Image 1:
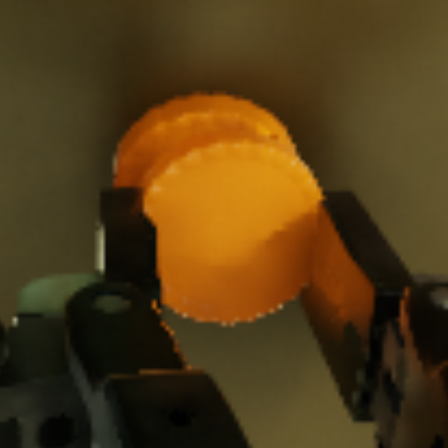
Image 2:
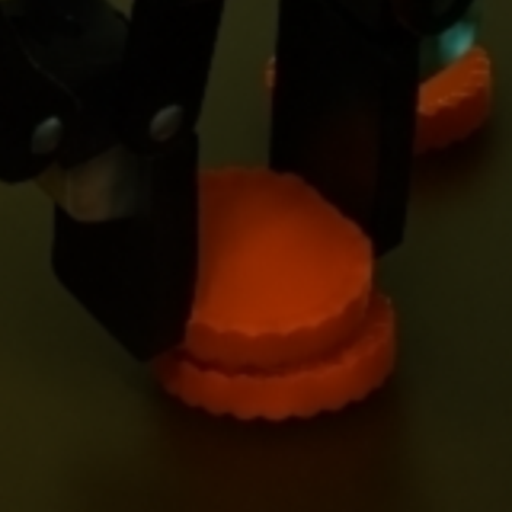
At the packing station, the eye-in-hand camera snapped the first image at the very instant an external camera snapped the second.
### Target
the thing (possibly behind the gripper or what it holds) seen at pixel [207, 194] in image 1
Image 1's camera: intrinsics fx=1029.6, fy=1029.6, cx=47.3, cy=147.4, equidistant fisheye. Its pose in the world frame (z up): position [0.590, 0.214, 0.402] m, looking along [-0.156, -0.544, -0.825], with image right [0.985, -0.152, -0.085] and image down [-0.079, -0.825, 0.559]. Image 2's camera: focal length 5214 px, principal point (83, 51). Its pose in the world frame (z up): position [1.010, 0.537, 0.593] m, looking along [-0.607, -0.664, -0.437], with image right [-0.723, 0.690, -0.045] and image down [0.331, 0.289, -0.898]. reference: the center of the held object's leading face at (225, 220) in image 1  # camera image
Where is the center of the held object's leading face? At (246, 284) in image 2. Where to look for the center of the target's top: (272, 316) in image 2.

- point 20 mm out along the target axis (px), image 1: (212, 272)
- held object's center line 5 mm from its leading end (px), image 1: (230, 232)
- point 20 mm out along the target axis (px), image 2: (267, 180)
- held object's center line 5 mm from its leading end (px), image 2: (249, 256)
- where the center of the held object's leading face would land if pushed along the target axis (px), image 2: (247, 319)
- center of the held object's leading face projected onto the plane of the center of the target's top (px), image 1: (224, 201)

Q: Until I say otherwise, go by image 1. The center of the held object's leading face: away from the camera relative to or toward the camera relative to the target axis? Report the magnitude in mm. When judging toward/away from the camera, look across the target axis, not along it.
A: away, 1.7 mm

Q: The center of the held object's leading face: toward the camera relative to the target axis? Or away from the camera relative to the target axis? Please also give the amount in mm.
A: away, 1.7 mm

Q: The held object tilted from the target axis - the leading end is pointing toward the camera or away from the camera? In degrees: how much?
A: away, 14°

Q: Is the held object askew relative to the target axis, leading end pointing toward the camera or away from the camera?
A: away
